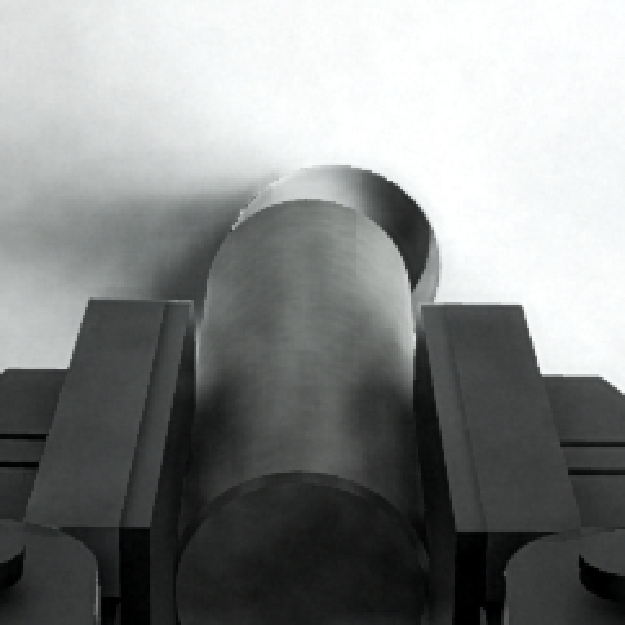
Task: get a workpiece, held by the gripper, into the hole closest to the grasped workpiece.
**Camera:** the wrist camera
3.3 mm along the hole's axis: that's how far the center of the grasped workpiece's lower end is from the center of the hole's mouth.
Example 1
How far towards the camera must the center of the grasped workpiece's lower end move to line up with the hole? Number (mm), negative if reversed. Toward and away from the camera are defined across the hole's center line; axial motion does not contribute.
0.4

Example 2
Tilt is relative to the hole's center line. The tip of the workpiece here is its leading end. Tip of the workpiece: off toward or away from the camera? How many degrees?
Toward, 1.5°

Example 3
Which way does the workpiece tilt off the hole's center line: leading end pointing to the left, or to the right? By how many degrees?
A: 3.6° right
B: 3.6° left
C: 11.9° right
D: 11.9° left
A

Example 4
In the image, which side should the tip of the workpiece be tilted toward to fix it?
Left

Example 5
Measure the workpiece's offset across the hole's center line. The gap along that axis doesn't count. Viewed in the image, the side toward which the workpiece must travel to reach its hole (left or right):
Right

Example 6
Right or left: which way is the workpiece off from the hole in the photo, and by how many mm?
Left, 2.1 mm
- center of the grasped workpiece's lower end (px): (308, 292)
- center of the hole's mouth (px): (331, 269)
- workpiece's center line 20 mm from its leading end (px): (305, 396)
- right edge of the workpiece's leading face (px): (408, 278)
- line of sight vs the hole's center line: 19.2°
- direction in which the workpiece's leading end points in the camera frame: [0.01, -0.39, 0.92]
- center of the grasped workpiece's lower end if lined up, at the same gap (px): (334, 283)
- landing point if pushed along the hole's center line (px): (306, 279)
